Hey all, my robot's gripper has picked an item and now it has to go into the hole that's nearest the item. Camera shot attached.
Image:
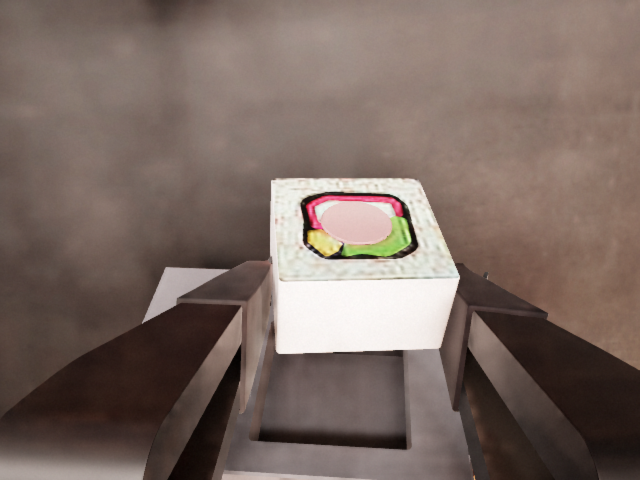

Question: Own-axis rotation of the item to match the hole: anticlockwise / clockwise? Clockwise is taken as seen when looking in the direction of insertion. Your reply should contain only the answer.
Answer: Clockwise
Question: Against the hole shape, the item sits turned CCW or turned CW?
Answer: CCW
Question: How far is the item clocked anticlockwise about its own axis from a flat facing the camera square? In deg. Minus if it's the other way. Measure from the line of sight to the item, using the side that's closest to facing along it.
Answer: 13
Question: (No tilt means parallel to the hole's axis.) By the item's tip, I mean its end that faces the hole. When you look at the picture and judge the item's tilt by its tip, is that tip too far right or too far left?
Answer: The tip is too far left.
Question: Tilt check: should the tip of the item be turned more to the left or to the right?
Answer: right
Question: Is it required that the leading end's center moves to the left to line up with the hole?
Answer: Yes
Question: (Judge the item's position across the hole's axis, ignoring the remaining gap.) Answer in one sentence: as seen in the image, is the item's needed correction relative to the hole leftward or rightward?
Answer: Its needed correction is leftward.
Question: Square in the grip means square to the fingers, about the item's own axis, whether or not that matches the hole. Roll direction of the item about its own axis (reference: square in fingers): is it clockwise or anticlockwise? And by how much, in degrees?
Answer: 9° anticlockwise
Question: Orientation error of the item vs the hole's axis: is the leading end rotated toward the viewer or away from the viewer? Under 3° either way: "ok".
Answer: ok
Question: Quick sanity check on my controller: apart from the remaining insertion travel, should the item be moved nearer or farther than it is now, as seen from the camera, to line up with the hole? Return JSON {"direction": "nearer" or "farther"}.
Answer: {"direction": "nearer"}
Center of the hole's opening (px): (334, 378)
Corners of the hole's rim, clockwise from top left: (271, 320), (406, 326), (411, 450), (247, 440)
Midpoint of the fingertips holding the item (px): (351, 269)
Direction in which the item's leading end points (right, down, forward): [-0.06, 0.79, 0.61]
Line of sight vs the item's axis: 47°
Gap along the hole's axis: 25.9 mm
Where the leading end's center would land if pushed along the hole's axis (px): (347, 364)
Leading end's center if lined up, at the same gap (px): (333, 307)
